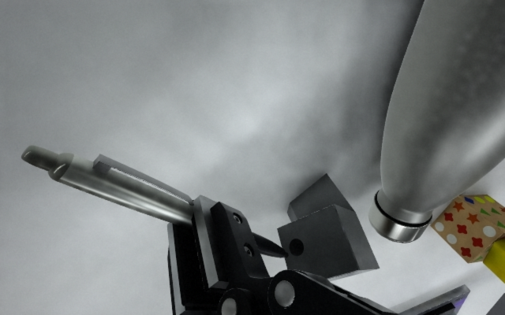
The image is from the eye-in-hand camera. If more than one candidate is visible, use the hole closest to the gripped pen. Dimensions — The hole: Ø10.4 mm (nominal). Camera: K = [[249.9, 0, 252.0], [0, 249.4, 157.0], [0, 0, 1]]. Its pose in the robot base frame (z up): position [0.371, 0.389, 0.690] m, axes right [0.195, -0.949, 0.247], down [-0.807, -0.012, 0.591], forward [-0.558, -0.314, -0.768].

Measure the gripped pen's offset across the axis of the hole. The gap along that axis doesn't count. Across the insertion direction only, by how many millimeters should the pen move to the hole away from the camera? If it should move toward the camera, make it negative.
-5.1 mm
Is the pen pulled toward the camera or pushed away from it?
pushed
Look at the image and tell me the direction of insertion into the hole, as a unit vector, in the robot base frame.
[-0.51, -0.83, -0.22]
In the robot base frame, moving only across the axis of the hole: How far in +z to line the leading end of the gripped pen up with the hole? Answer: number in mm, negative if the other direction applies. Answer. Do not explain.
-1.1
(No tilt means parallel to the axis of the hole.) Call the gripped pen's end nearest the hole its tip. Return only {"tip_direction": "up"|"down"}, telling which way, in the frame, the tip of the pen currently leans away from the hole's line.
{"tip_direction": "down"}
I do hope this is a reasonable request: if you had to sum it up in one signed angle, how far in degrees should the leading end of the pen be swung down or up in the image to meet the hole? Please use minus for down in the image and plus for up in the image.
+10.4°
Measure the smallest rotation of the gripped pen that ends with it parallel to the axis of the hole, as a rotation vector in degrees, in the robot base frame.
[5, -5, 7]
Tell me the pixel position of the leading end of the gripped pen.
[286, 255]
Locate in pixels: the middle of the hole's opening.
[296, 247]
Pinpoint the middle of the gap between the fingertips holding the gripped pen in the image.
[201, 214]
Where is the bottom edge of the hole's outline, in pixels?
[296, 256]
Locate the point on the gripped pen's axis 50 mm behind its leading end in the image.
[235, 234]
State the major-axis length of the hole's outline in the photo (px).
18 px
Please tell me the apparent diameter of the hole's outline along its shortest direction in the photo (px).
15 px
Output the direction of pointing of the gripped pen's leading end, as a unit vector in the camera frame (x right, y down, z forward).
[0.59, 0.46, 0.66]
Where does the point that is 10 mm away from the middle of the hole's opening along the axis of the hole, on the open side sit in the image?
[287, 246]
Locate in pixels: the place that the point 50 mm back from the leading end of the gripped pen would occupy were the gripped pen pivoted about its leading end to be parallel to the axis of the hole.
[230, 254]
